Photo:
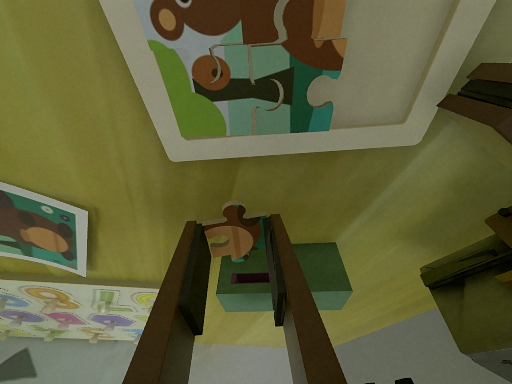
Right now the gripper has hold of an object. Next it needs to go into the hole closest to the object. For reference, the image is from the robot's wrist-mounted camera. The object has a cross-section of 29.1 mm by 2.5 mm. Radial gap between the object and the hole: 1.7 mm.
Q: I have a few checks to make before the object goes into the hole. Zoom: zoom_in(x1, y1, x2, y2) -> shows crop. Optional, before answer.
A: zoom_in(160, 180, 320, 340)
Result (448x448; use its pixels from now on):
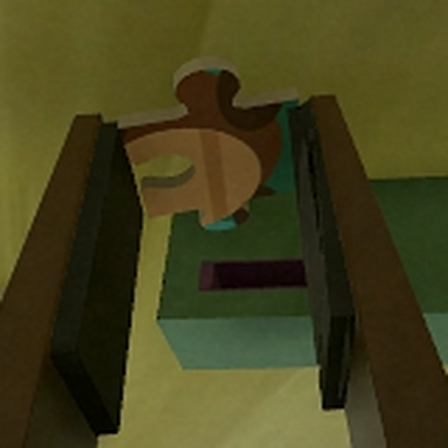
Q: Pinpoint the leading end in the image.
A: (225, 223)
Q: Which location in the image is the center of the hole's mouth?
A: (282, 273)
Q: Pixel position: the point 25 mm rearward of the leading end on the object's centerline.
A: (216, 157)
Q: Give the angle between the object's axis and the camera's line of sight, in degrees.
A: 27.2
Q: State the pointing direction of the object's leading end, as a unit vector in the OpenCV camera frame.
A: [0.01, 0.72, 0.69]
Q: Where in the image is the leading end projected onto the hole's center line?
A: (277, 236)
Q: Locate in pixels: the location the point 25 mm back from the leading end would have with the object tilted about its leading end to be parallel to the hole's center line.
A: (207, 153)
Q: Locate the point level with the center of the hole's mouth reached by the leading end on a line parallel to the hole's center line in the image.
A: (235, 261)
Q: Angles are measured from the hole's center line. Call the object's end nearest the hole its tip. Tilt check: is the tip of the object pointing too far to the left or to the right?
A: left
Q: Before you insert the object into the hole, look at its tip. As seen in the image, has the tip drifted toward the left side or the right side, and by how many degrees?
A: The left side, 3.4 degrees
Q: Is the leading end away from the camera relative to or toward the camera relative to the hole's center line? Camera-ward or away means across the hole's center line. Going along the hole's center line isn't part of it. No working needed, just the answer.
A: away
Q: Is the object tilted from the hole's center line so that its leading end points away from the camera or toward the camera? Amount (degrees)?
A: 2.8° away
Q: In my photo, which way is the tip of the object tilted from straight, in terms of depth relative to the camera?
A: Away from the camera
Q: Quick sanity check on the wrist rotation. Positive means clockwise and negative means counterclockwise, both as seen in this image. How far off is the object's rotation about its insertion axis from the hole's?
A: -11.7°
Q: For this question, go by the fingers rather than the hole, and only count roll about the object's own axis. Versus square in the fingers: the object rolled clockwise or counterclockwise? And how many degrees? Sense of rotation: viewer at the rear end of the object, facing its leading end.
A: 6.2° counterclockwise
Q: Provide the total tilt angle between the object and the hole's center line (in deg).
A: 4.4
